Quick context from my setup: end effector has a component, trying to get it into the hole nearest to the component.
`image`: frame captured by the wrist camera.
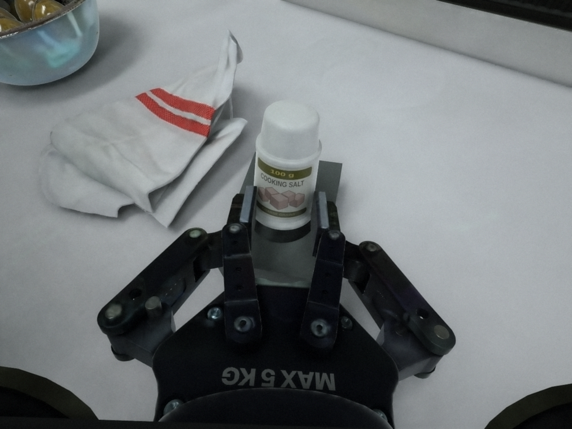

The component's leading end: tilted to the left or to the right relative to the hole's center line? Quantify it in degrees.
Left, 9°
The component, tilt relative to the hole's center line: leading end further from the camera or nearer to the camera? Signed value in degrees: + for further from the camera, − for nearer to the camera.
-9
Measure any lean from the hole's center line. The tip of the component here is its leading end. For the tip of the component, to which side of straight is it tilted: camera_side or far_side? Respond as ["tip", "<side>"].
["tip", "camera_side"]
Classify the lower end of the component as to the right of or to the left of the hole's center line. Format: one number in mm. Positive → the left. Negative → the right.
0.3
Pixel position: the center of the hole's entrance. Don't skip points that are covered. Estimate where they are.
(283, 212)
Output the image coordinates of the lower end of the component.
(282, 205)
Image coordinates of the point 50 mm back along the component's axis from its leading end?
(289, 143)
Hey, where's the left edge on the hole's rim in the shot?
(248, 215)
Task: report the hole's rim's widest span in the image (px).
69 px
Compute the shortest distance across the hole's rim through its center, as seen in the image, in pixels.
58 px
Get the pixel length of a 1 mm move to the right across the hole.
1.4
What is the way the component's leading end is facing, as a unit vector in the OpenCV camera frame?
[-0.08, 0.68, 0.73]
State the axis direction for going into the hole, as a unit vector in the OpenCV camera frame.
[0.05, 0.54, 0.84]
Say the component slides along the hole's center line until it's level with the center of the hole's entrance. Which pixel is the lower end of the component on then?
(283, 212)
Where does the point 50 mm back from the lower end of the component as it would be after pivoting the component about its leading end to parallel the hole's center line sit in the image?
(276, 154)
